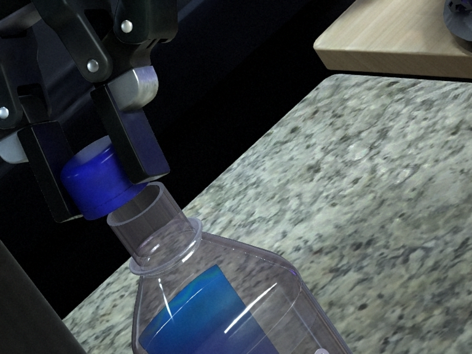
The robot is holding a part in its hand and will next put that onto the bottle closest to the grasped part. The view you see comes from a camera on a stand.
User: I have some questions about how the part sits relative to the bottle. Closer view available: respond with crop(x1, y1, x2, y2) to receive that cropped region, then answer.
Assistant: crop(70, 130, 200, 260)
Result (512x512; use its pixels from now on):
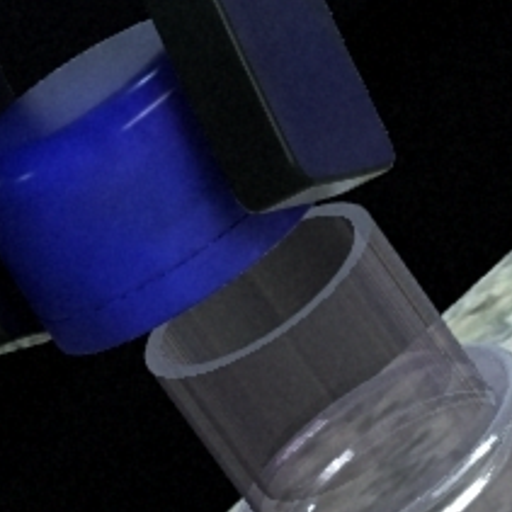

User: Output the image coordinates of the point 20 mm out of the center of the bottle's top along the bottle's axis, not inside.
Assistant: [140, 126]

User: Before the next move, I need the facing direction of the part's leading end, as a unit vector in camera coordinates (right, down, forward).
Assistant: [0.53, 0.80, 0.27]

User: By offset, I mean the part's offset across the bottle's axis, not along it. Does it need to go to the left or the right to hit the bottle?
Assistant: right

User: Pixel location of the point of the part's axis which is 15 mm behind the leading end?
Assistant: [104, 131]

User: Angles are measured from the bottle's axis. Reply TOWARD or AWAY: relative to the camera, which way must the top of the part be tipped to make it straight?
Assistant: TOWARD

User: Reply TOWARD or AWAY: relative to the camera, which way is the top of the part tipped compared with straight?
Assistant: AWAY

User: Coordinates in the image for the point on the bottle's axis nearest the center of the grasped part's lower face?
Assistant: [222, 240]

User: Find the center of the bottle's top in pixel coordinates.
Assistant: [257, 289]

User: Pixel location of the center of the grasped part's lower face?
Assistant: [193, 260]

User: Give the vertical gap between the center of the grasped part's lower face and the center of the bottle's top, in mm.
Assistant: 6 mm

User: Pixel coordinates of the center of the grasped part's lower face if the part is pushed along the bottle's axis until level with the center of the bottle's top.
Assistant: [228, 309]
